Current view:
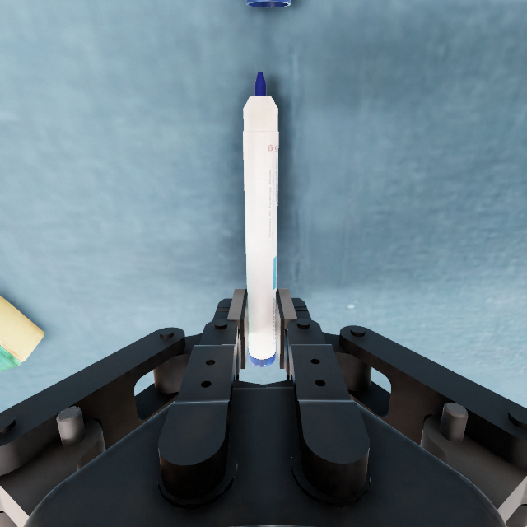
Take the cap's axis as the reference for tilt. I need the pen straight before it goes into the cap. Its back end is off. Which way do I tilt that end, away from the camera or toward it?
Away from the camera.
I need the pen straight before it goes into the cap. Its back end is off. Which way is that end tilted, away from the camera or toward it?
Toward the camera.
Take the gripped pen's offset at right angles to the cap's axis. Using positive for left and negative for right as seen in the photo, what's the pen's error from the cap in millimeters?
+2.7 mm
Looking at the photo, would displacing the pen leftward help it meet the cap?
No
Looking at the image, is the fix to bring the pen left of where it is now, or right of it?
The fix is to bring it right.
